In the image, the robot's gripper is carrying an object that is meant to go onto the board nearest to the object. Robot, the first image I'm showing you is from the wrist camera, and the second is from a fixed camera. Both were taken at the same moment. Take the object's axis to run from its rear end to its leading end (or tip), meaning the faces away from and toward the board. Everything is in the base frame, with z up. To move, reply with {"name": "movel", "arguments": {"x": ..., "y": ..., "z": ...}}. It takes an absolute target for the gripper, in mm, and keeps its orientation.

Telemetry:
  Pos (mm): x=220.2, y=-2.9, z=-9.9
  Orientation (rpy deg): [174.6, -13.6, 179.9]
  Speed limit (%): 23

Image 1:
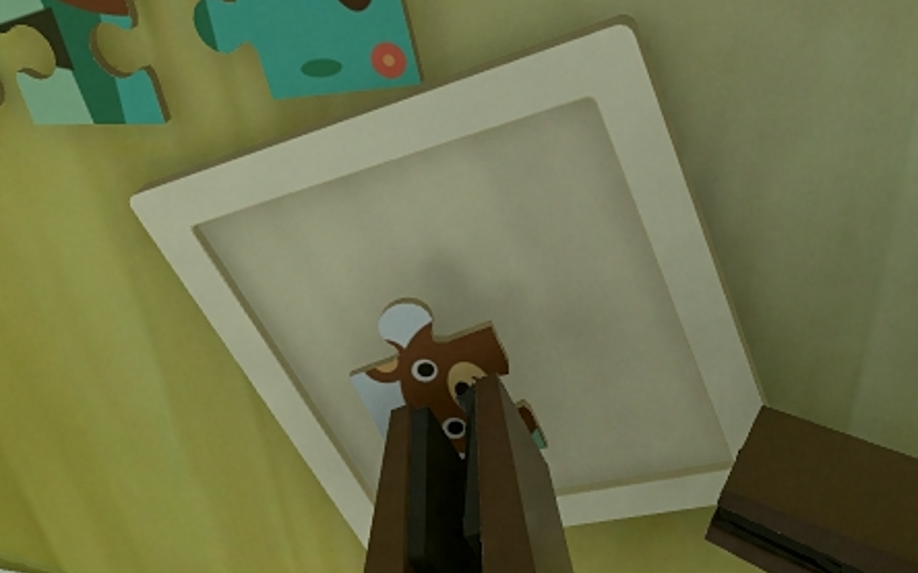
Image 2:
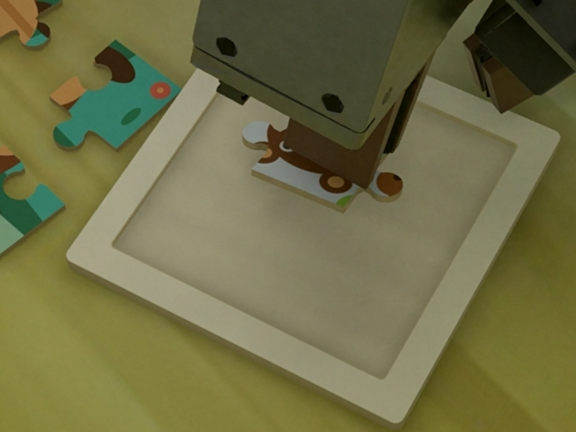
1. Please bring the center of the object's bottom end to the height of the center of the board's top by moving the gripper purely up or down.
{"name": "movel", "arguments": {"x": 220.2, "y": -2.9, "z": -29.3}}
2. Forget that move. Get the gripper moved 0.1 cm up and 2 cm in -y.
{"name": "movel", "arguments": {"x": 220.2, "y": -22.9, "z": -8.9}}
